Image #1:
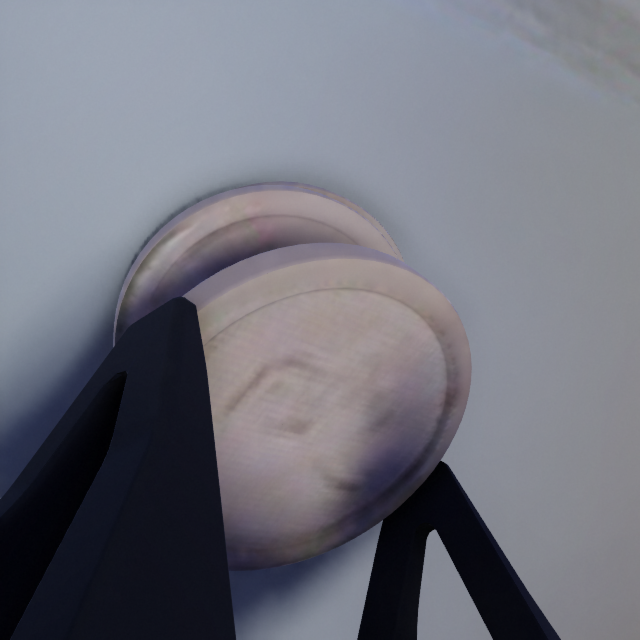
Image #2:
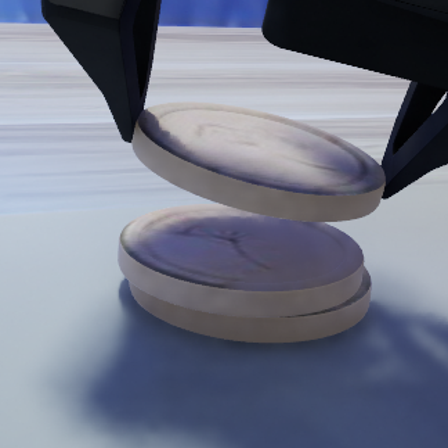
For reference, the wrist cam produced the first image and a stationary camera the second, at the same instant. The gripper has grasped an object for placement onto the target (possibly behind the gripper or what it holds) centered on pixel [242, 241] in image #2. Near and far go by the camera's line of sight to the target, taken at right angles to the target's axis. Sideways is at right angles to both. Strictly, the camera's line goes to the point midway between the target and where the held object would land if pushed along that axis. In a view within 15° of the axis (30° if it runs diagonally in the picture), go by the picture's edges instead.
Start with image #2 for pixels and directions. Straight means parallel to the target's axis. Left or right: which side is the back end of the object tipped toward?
Right
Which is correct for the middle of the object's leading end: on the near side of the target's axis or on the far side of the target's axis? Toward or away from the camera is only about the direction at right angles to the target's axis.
Near side
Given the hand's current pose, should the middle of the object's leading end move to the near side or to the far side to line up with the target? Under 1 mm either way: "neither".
Far side
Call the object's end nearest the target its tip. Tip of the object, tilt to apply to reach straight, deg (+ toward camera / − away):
2°
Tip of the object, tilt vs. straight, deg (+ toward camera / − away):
-2°
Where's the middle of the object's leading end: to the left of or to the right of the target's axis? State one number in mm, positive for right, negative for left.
+2.4
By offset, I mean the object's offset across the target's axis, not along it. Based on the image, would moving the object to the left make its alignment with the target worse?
No
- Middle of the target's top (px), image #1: (276, 344)
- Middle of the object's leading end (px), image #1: (298, 410)
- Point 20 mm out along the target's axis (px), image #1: (297, 378)
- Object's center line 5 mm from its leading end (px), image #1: (306, 424)
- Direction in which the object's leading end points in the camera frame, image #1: [-0.38, -0.46, 0.80]
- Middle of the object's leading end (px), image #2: (255, 169)
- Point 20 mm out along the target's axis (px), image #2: (247, 181)
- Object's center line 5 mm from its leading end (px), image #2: (259, 154)
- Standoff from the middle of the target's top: 25.4 mm
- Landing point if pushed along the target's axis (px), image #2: (249, 246)
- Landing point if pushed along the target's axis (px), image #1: (272, 362)
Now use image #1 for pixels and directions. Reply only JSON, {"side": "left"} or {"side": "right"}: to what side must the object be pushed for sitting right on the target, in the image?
{"side": "right"}
